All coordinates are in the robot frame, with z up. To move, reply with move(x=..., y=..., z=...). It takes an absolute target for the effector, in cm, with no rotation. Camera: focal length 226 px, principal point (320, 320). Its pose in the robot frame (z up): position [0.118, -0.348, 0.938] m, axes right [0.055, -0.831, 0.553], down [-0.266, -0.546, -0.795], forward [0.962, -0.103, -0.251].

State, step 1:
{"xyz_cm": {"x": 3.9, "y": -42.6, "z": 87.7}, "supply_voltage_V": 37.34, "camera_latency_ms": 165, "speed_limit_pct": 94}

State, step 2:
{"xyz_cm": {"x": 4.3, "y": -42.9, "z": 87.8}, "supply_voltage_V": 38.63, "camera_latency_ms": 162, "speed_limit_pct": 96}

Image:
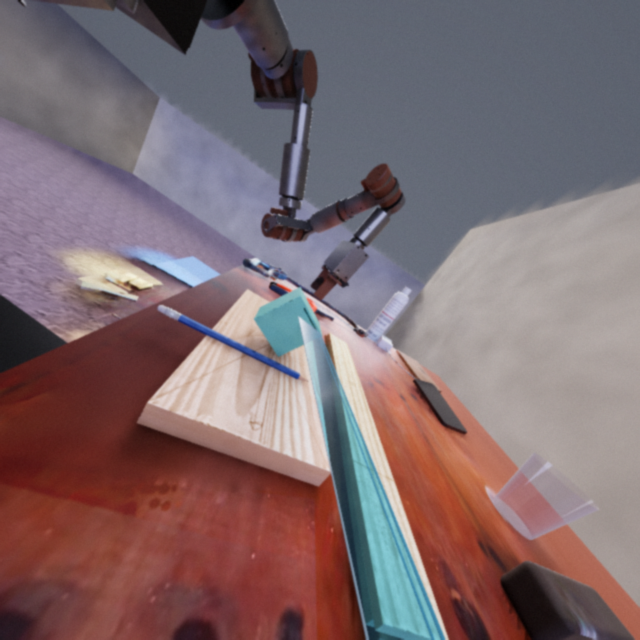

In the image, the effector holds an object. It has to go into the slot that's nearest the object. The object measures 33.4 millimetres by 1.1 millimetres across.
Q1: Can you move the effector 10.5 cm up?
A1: move(x=4.3, y=-42.9, z=98.3)
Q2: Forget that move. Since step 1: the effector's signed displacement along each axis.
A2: {"x": 0.4, "y": -0.3, "z": 0.1}
